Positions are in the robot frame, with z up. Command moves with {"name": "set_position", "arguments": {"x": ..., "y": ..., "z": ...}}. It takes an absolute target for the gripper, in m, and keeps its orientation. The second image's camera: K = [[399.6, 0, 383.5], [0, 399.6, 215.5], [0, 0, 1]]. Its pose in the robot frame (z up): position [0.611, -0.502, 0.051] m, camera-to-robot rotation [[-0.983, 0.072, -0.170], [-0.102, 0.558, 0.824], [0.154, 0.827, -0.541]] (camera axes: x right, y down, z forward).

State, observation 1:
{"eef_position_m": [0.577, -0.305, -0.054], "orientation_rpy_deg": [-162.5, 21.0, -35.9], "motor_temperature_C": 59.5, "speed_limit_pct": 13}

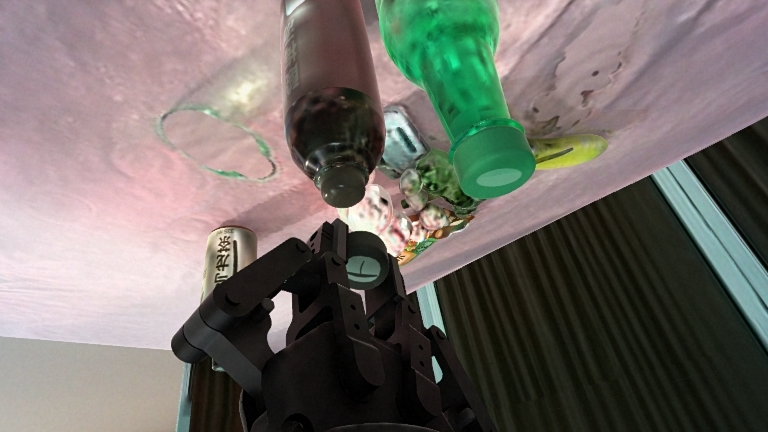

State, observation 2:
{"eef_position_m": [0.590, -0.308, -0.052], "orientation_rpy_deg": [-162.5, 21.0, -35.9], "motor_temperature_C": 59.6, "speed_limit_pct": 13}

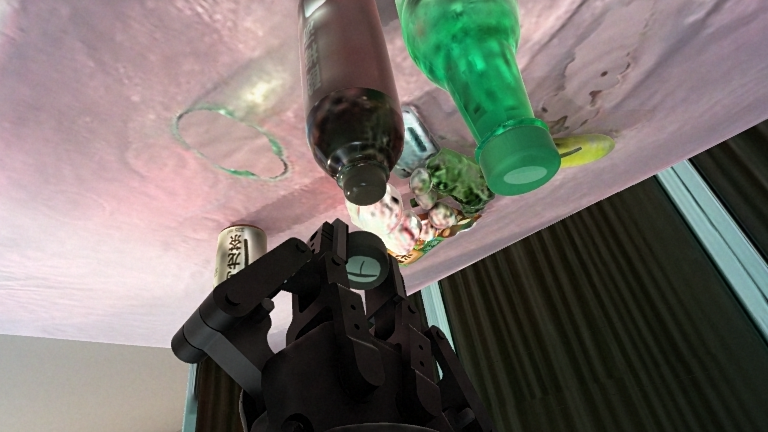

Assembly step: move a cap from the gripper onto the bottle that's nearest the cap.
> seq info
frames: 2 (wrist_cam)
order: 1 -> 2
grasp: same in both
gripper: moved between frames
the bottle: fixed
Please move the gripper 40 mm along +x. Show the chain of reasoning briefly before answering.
Now at [0.590, -0.308, -0.052]
Move by [0.040, 0.000, 0.000]
x: 0.590 + 0.040 = 0.630
y: -0.308 + 0.000 = -0.308
z: -0.052 + 0.000 = -0.052
Answer: {"name": "set_position", "arguments": {"x": 0.630, "y": -0.308, "z": -0.052}}
